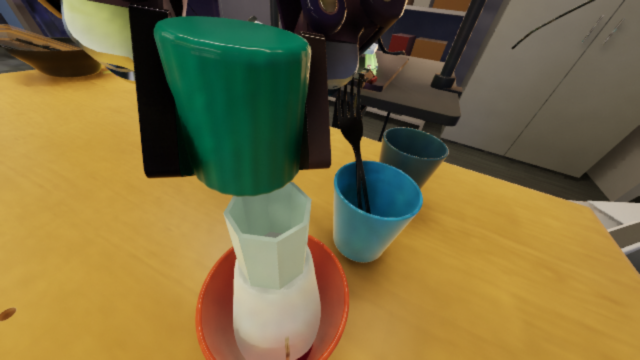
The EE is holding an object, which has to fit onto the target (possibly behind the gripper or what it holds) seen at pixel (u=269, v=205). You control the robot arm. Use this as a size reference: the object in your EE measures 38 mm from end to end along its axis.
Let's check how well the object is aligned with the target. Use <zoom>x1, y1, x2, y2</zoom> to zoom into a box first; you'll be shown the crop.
<zoom>90, 0, 450, 360</zoom>
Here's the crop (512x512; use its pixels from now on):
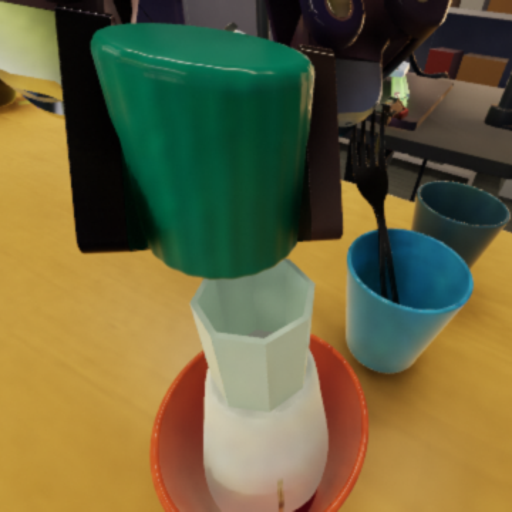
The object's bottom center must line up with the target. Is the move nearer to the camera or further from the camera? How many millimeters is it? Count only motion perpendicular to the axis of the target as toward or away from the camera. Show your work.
Bottom at (228, 231), target at (255, 292)
Gap along the axis ≈ 9.5 mm
Pushed straight on, it lands at (232, 260)
Its miss has a component of 34.4 px further from the camera
Scale that way ≈ 2.74 px/mm
Offset = 34.4 / 2.74 = 12.6 mm
So: nearer, 12.6 mm
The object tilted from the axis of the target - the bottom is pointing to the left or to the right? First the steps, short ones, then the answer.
Bottom at (228, 231)
30 mm back along its center line: (217, 98)
If it were straight, that would be at (209, 95)
The difference has a component of 7.5 px to the right
At about 5.92 px/mm, that's 7.5 / 5.92 = 1.3 mm
Its back end leans asin(1.3 / 30) = 2° that way, so its bottom points to the left
So: left
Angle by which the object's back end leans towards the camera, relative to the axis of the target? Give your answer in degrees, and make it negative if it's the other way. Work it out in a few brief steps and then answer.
Bottom at (228, 231)
30 mm back along its center line: (217, 98)
If it were straight, that would be at (209, 95)
The difference has a component of 2.2 px nearer to the camera
At about 1.44 px/mm, that's 2.2 / 1.44 = 1.5 mm
Its back end leans asin(1.5 / 30) = 3° that way, so its bottom points further from the camera
So: 3
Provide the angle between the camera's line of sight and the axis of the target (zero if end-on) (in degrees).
43°
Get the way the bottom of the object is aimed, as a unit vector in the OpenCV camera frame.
[-0.15, 0.73, 0.66]
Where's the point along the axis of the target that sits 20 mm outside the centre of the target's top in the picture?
(250, 222)
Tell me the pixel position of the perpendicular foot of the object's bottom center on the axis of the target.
(253, 262)
